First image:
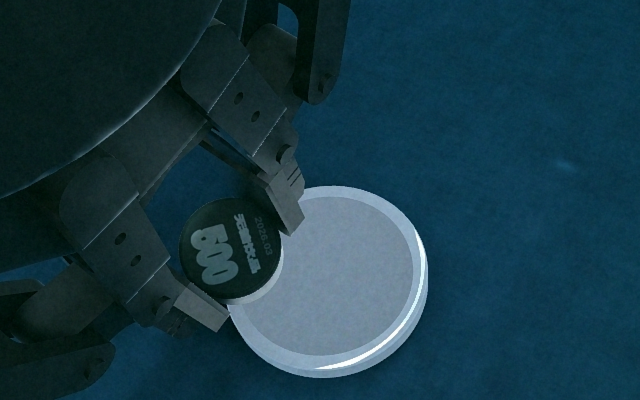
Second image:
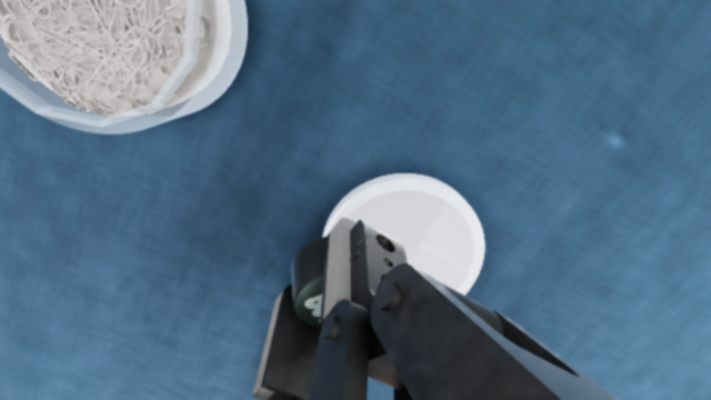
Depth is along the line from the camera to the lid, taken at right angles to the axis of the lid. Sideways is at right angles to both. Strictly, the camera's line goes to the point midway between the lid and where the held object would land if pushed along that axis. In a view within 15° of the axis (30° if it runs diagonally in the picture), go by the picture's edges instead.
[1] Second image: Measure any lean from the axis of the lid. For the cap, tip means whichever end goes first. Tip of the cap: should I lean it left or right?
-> Right.

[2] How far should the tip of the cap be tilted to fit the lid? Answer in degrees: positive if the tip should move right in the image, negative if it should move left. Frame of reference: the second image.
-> +7°

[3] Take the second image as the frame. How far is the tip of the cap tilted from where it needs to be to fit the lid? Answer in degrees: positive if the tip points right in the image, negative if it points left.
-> -7°

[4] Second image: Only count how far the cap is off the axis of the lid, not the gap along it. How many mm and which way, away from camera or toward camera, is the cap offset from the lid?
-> 4 mm toward the camera.

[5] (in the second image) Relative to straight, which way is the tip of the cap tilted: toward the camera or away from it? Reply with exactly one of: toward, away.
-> toward

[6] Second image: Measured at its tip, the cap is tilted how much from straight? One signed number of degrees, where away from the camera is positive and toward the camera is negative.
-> -18°

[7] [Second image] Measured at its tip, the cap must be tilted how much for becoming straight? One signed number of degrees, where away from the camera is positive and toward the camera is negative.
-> +18°

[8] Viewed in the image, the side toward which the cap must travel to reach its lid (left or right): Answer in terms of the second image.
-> Right

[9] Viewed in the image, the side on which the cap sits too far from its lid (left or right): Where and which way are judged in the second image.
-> Left

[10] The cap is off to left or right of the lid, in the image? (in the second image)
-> Left
